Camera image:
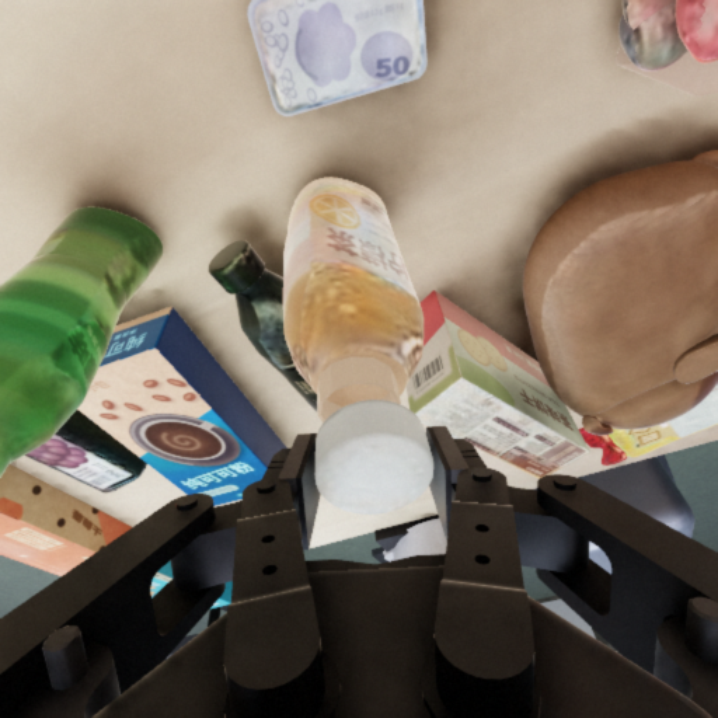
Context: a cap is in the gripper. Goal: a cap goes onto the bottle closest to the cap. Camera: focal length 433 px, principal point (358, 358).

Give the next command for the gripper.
Tilt the cap's tail end 10° away from the camera, pivoting on its leading end. Move the cap 0.3 cm left and 0.6 cm away from the camera. Then guide it straight on.

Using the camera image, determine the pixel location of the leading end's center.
(370, 441)

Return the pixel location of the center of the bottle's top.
(359, 410)

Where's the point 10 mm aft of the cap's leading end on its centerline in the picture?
(373, 462)

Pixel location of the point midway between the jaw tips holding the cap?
(373, 462)

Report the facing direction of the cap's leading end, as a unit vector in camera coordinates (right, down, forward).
[-0.07, -0.55, 0.83]

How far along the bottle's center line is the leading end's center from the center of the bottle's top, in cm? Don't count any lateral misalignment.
2.0 cm

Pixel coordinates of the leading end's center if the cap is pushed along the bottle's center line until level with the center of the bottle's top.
(365, 399)

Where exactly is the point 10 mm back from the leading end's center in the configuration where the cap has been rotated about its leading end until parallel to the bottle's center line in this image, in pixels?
(373, 466)

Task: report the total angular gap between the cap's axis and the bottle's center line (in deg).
10
